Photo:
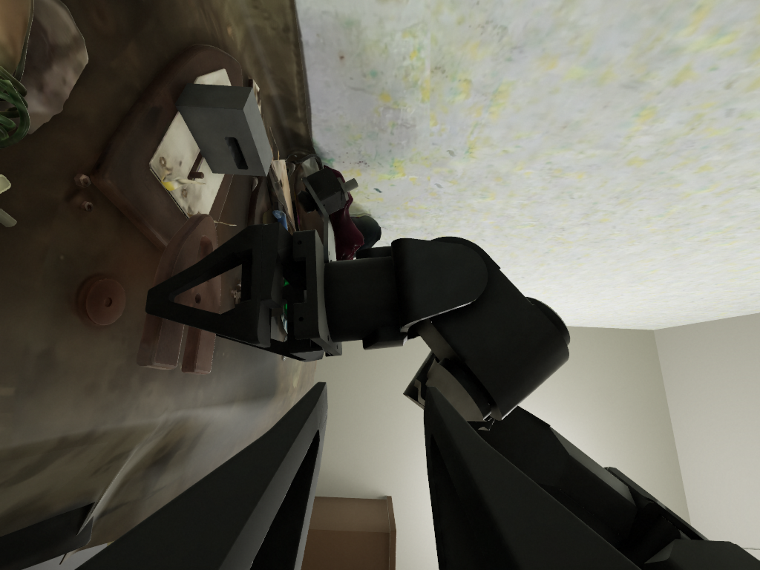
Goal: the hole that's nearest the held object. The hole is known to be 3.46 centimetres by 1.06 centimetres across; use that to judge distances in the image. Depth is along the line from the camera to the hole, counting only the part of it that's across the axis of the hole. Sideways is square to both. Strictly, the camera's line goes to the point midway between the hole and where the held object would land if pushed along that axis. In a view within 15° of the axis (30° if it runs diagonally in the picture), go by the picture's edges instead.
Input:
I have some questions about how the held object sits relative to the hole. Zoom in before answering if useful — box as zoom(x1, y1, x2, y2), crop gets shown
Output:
zoom(10, 50, 310, 350)
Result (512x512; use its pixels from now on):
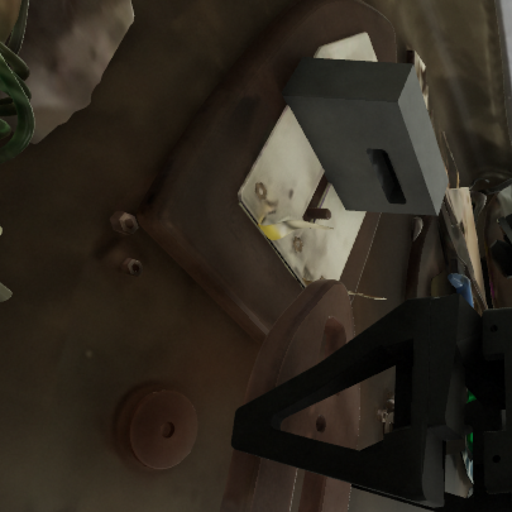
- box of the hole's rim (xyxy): [364, 148, 407, 204]

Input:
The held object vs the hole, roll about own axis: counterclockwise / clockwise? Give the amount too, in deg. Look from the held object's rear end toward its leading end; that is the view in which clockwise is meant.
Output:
0°

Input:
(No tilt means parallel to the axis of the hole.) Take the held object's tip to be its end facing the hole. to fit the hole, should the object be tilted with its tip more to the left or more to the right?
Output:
right

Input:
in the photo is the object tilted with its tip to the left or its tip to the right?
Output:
left
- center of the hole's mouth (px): (387, 177)

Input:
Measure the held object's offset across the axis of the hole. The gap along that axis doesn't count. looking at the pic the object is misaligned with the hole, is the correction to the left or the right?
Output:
to the right

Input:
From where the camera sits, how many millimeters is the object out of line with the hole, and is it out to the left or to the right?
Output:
4 mm, to the left
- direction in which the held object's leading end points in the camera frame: [-0.03, -0.94, 0.34]
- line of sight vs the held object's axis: 61°

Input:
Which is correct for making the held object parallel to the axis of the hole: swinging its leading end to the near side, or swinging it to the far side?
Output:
far side

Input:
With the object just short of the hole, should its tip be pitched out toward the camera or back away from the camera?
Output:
Back away from the camera
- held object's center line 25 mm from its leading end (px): (326, 331)
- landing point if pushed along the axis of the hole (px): (378, 173)
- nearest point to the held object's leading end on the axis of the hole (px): (345, 286)
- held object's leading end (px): (334, 283)
